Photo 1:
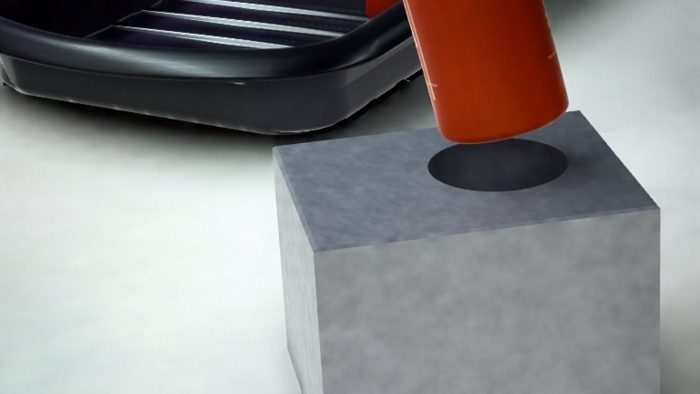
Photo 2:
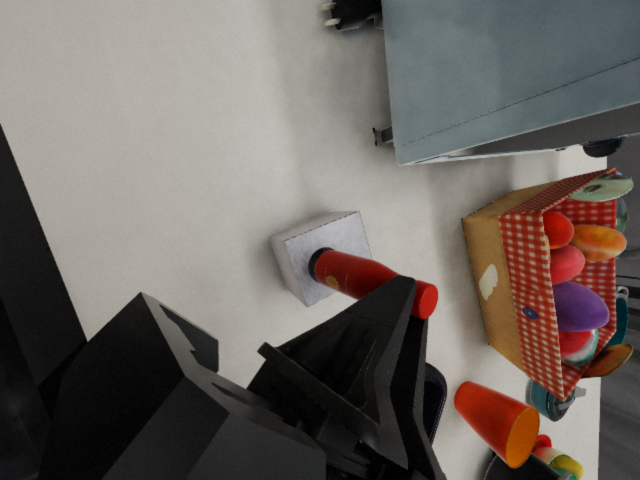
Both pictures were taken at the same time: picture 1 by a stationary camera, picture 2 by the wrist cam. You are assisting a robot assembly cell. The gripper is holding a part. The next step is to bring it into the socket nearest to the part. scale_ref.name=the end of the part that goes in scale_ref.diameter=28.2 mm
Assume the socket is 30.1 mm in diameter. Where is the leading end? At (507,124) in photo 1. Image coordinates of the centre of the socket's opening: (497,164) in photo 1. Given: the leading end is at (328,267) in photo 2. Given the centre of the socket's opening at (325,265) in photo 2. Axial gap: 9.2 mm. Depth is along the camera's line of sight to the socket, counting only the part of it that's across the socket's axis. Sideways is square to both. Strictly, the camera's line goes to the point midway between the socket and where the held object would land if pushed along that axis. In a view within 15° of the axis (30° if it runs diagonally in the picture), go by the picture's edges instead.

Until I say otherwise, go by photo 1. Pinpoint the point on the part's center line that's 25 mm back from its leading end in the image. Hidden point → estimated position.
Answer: (477,13)
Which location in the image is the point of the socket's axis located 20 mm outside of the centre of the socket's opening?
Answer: (495,76)
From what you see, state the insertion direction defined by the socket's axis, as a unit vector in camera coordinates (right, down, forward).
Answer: [0.06, 0.92, 0.39]
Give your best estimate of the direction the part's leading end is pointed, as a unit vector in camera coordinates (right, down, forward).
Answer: [0.27, 0.92, 0.28]
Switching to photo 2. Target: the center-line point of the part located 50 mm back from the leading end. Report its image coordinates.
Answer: (380,286)
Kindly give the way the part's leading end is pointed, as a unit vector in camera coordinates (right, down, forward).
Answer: [-0.62, -0.14, 0.77]
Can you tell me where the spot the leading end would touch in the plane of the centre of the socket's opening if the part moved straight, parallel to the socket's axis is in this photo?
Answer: (322,265)
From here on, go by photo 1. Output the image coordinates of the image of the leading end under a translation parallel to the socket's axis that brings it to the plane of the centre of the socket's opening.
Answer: (508,165)
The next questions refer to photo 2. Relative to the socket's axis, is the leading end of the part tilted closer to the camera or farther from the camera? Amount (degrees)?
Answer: Closer, 14°
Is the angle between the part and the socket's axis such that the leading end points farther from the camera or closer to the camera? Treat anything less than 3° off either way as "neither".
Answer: Closer
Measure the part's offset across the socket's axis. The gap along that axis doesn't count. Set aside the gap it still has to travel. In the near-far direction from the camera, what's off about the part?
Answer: It's too near the camera.
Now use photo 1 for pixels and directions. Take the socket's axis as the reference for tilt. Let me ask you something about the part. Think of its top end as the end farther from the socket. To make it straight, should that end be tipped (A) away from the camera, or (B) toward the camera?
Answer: B
